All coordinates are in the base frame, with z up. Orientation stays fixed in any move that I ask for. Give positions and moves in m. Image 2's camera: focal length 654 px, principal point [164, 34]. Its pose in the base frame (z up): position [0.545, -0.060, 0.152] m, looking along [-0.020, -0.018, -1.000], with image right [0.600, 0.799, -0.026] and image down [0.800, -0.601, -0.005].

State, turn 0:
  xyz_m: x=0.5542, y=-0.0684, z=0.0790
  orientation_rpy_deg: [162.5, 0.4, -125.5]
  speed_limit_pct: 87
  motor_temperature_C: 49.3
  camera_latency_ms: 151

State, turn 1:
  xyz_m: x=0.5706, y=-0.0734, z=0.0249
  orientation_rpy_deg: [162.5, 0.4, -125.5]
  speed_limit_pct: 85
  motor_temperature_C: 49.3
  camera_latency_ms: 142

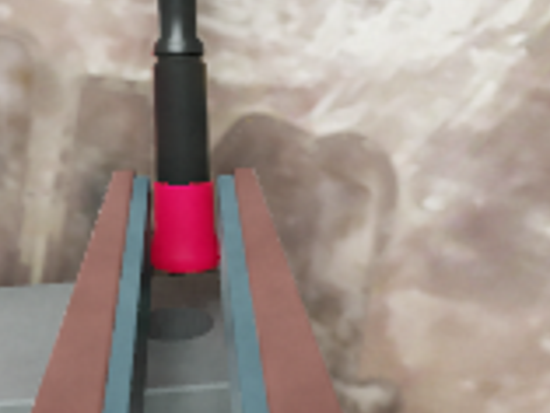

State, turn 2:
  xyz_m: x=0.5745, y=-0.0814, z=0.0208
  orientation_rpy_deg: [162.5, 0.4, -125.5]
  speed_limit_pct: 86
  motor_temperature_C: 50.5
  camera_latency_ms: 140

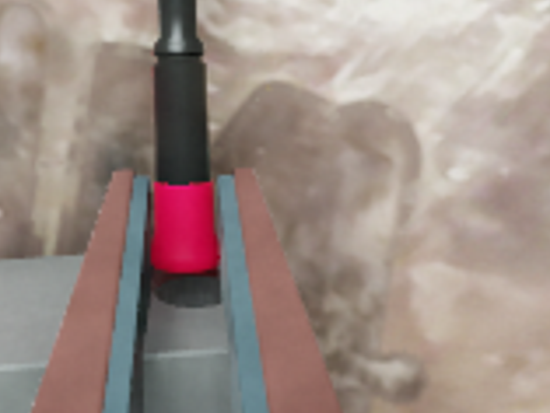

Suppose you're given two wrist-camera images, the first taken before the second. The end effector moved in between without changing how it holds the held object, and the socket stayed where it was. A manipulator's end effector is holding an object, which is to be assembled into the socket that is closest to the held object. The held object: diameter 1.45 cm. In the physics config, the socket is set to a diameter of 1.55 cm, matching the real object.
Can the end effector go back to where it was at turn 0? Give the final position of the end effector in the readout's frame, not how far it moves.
x=0.5542, y=-0.0684, z=0.0790
